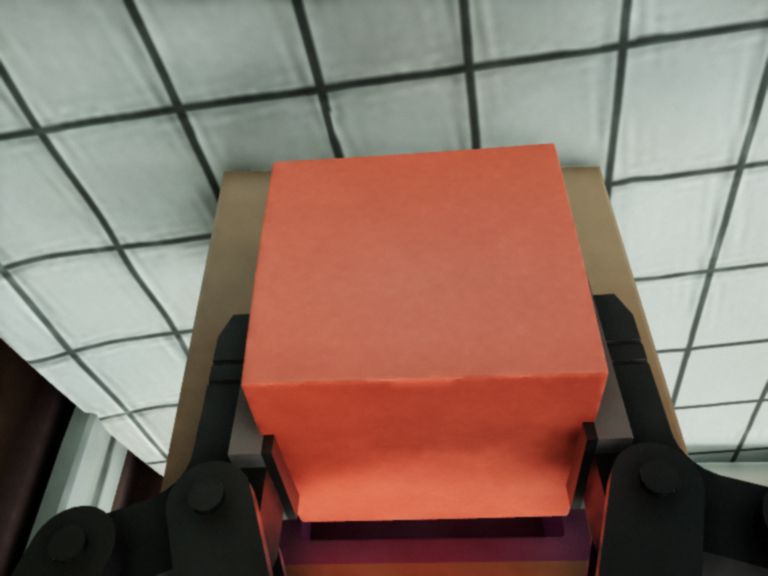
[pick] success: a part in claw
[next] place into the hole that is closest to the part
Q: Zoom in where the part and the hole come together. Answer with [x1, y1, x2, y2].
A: [230, 106, 700, 576]
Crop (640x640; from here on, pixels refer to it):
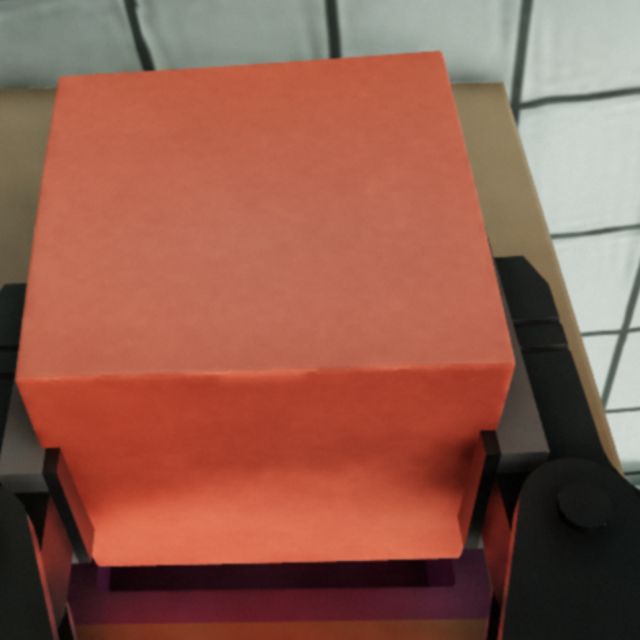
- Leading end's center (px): [269, 413]
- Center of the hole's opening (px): [268, 436]
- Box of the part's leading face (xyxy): [96, 282, 462, 572]
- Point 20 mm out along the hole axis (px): [274, 366]
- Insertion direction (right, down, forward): [0.00, 0.64, 0.77]
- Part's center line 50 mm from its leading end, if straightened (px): [288, 189]
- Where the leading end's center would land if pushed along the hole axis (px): [268, 432]
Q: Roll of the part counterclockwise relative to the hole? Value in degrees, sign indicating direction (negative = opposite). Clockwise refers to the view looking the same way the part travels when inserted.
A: -1
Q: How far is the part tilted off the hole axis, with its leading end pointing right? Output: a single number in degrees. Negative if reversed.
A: 5
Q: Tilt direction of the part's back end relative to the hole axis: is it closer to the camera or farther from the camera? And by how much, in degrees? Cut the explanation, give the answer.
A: Closer, 1 degree
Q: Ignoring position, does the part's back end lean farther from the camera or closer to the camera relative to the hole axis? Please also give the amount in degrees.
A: Closer, 1 degree
